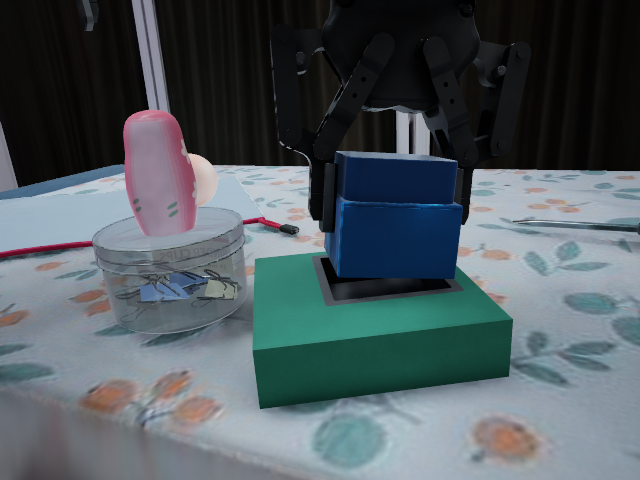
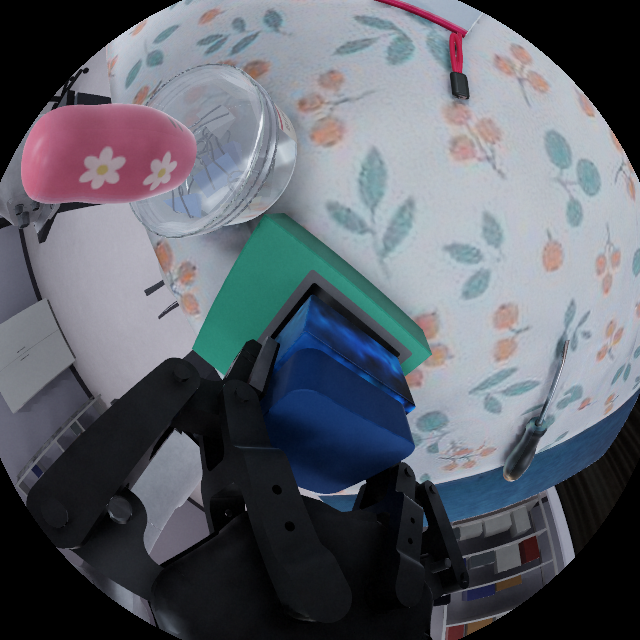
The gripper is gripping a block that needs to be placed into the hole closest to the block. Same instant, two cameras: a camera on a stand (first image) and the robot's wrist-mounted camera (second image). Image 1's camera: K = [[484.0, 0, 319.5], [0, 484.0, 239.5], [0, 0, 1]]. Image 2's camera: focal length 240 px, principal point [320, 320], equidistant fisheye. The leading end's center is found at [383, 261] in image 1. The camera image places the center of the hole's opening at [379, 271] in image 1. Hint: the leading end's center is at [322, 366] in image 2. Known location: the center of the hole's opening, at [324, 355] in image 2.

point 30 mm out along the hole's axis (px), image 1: [378, 222]
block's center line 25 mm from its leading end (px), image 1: [386, 219]
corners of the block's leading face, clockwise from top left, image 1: [323, 247], [419, 249], [455, 279], [338, 277]
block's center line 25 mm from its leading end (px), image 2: [321, 396]
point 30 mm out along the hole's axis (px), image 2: [313, 389]
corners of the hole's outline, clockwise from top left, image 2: [313, 281], [401, 354], [331, 408], [256, 354]
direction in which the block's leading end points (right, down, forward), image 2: [0.04, -0.44, 0.90]
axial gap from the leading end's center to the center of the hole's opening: 6.8 mm
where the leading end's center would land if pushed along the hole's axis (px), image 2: [324, 359]
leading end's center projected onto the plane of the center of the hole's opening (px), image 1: [383, 272]

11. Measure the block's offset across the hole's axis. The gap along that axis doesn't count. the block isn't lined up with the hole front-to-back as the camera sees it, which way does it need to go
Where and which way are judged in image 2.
forward, toward the camera

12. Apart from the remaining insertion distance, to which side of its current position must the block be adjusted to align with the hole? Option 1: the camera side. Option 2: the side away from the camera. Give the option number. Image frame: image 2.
1

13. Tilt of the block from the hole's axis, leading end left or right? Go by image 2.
left

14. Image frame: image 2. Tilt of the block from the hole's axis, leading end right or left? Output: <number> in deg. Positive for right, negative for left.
-8.5

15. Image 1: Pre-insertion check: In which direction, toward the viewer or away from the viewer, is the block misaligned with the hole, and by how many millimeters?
Toward the viewer, 1.4 mm

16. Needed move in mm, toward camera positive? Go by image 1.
-1.4 mm

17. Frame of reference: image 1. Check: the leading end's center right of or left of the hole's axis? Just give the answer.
right

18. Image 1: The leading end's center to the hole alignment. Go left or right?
left
